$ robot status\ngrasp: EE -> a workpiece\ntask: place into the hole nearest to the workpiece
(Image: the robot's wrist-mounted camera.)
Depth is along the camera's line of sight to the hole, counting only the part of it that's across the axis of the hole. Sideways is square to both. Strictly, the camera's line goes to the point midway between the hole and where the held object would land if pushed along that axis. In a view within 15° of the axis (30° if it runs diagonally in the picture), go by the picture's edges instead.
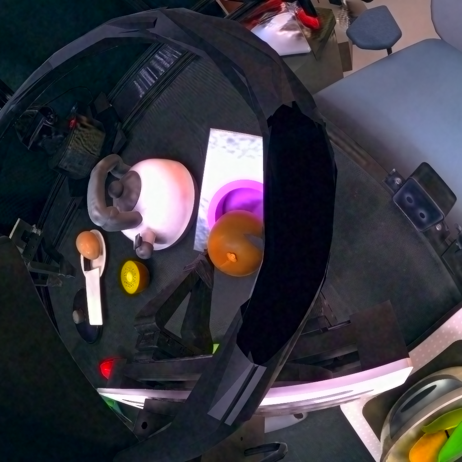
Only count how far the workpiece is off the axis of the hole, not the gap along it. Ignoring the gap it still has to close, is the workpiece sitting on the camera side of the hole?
No

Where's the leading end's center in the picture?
(242, 238)

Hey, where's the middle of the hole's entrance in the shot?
(247, 220)

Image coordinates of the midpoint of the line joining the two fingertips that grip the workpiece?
(239, 236)

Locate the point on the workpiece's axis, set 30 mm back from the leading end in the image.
(233, 255)

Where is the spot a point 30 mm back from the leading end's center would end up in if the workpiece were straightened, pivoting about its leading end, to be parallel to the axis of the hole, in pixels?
(232, 255)
